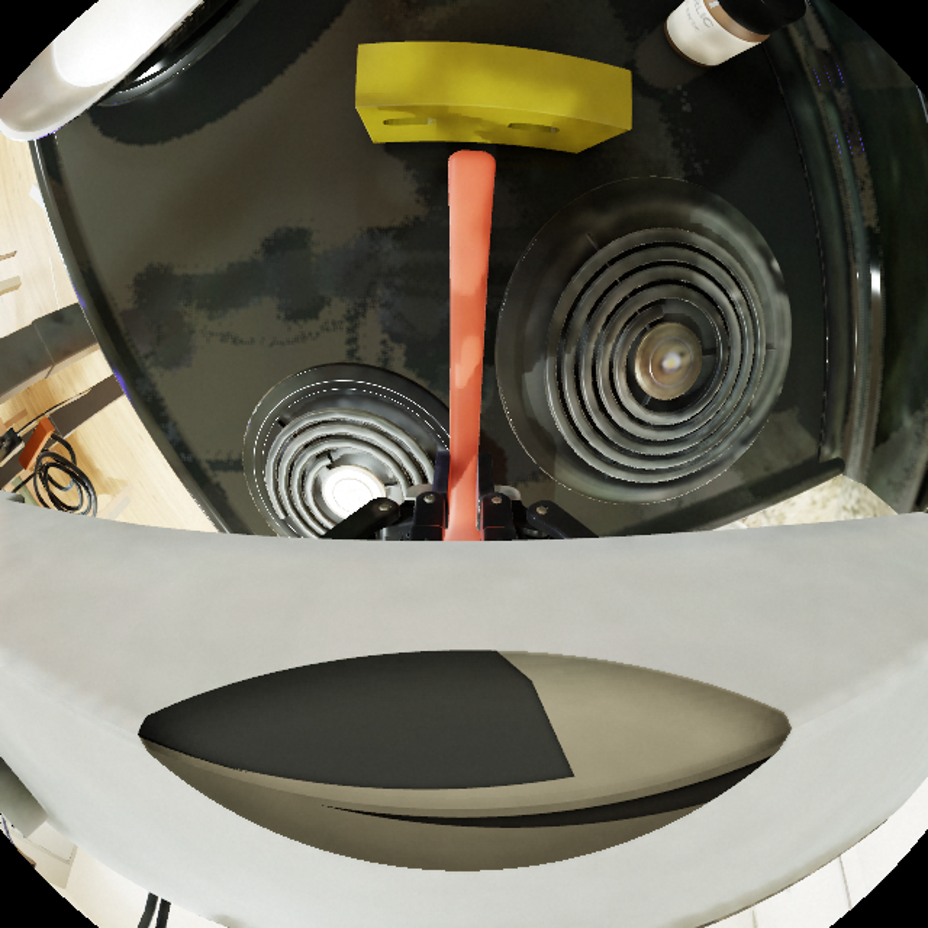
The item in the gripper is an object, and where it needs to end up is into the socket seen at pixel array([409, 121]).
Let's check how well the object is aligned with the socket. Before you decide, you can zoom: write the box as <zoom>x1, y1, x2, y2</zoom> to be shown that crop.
<zoom>350, 40, 640, 330</zoom>
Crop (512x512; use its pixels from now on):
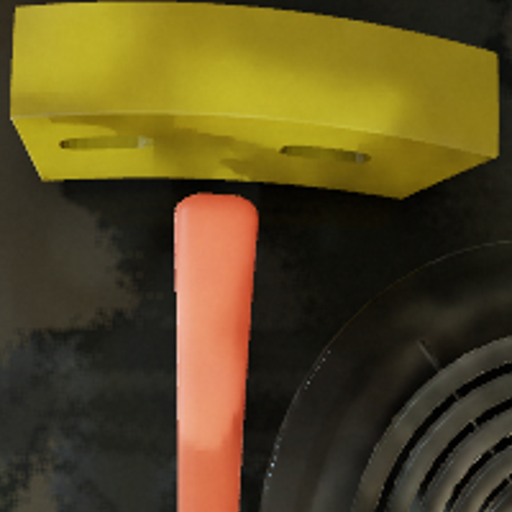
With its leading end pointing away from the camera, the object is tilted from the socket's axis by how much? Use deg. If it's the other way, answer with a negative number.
3
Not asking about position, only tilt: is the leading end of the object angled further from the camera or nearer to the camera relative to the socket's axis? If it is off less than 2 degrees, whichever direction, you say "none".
Further
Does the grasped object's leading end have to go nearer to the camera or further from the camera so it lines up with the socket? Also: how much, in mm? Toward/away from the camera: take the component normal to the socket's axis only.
Hard to tell from this view: probably between 1.0 mm nearer and 9.0 mm further. A closer look or another angle would help.
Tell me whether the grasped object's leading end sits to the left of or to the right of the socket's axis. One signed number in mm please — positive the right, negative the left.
27.0
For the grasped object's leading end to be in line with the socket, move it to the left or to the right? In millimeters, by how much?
Left, 27.0 mm
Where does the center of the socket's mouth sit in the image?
[106, 143]
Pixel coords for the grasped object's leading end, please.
[216, 196]
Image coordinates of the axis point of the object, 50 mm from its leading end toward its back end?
[211, 387]
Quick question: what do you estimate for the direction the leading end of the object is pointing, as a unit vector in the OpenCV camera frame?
[0.03, -0.88, -0.47]
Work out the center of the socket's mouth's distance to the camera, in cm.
19.9 cm
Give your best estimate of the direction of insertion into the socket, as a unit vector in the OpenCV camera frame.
[0.02, -0.85, -0.52]
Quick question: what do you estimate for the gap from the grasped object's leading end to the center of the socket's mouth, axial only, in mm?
16.1 mm
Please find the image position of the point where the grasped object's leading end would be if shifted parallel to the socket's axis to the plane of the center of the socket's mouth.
[218, 138]
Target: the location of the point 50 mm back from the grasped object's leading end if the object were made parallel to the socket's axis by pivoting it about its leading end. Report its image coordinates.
[213, 387]
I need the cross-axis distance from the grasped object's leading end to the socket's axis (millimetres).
27.4 mm
